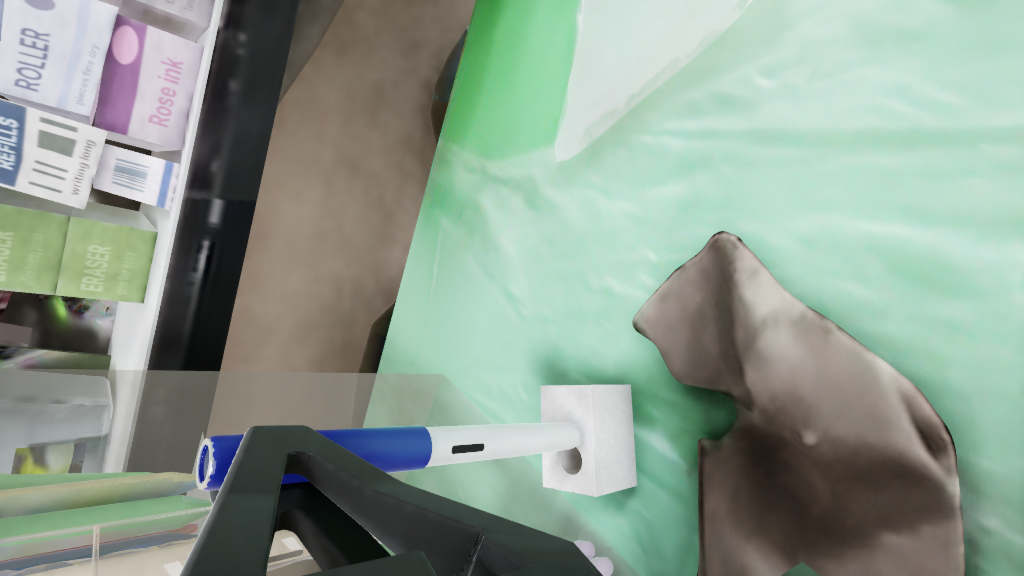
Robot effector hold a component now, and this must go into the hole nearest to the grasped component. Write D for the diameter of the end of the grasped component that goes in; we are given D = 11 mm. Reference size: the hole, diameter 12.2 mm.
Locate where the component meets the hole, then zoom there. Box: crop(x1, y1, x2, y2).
crop(490, 360, 630, 500)
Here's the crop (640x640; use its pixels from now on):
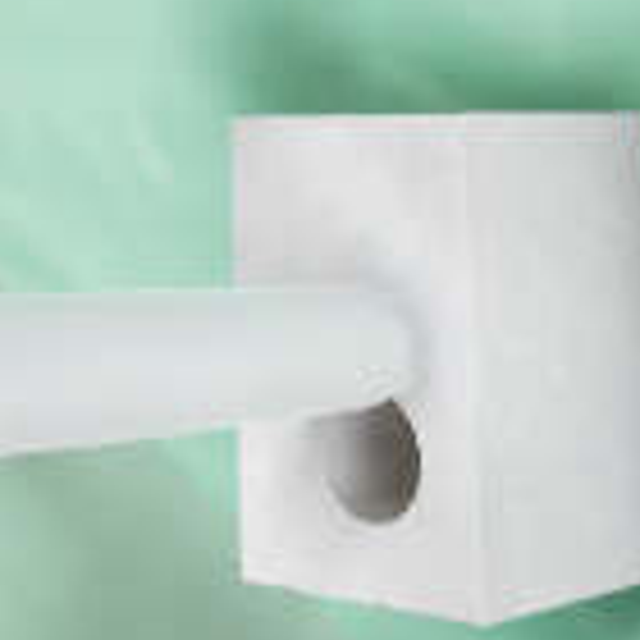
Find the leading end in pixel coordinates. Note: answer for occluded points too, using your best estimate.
(390, 344)
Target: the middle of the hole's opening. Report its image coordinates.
(369, 455)
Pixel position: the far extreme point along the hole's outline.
(321, 461)
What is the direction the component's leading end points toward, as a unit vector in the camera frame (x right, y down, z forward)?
[0.70, 0.17, 0.70]
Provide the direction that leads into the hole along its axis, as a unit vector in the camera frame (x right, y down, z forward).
[0.72, 0.13, 0.68]
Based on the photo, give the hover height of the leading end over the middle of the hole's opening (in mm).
1.4 mm
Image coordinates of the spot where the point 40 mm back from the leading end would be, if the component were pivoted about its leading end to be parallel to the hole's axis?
(78, 381)
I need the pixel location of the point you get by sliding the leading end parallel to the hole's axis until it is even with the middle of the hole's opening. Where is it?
(400, 343)
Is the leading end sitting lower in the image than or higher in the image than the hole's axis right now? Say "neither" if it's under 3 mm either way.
Higher
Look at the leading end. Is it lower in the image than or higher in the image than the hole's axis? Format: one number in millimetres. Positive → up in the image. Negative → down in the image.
+9.5
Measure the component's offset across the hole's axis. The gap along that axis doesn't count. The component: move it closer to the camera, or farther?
Farther
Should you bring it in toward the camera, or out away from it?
Out away from it
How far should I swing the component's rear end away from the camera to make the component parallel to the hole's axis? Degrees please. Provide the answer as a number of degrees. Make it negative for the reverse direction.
+2
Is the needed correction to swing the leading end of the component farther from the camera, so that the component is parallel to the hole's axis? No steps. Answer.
No
